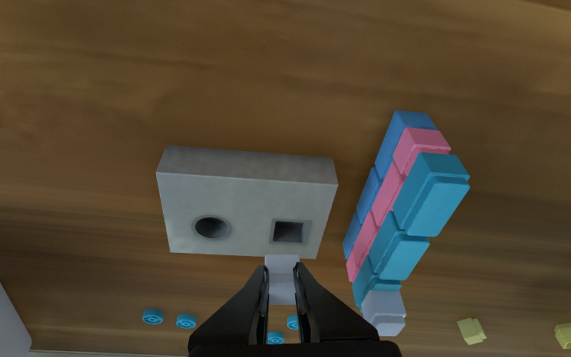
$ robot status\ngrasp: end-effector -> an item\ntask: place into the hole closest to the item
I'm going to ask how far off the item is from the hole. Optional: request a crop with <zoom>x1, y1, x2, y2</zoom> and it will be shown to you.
<zoom>200, 180, 350, 330</zoom>
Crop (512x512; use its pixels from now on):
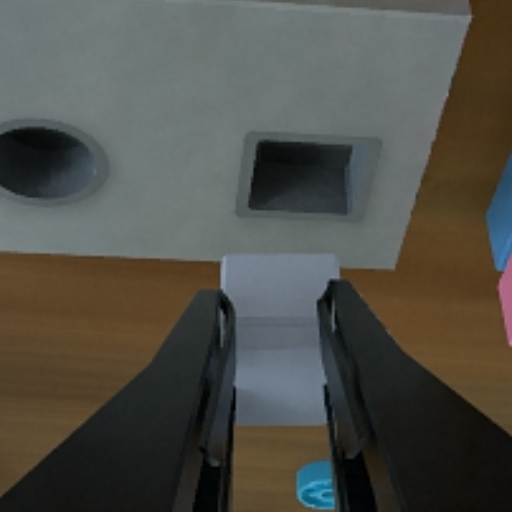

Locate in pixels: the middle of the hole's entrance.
(306, 178)

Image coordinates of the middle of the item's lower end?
(279, 297)

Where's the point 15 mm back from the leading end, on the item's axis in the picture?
(281, 361)

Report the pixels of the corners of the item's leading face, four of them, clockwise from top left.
(221, 253), (338, 252), (334, 339), (223, 340)

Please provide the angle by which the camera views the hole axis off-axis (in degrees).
51

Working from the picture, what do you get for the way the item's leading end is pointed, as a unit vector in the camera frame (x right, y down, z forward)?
[-0.03, -0.46, 0.89]

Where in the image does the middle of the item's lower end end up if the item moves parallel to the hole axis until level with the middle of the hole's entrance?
(276, 171)

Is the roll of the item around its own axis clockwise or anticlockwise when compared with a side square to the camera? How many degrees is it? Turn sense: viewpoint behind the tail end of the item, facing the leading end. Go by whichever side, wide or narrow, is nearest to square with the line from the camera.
2° clockwise

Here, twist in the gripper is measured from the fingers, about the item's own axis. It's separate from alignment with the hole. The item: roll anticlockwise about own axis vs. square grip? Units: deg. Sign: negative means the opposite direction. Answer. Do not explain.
-2

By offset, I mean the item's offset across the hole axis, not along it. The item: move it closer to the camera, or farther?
Farther

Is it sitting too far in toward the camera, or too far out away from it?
Too far in toward the camera

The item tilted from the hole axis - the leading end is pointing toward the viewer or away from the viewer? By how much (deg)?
14° away

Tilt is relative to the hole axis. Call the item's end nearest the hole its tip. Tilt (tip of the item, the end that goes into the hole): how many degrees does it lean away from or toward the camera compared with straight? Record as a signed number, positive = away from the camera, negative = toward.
14°

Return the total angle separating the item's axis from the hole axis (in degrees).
14
